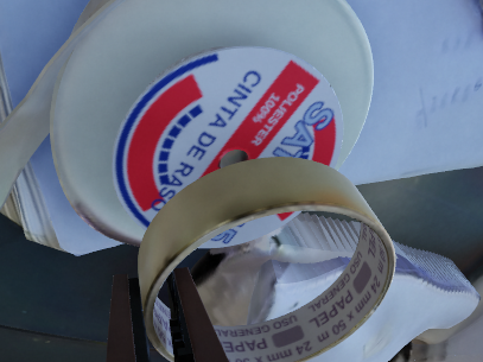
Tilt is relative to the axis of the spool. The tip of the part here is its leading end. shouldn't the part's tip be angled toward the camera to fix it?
yes
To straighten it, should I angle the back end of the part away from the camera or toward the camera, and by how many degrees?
Away from the camera, 5 degrees
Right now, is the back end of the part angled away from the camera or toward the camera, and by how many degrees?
Toward the camera, 5 degrees
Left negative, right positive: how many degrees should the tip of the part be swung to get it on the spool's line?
-3°
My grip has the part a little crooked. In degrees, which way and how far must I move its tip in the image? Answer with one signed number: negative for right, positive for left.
3°
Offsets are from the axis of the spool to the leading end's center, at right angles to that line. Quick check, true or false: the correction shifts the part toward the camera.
True
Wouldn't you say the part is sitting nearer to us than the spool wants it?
No
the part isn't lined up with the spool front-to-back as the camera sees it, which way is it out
back, away from the camera
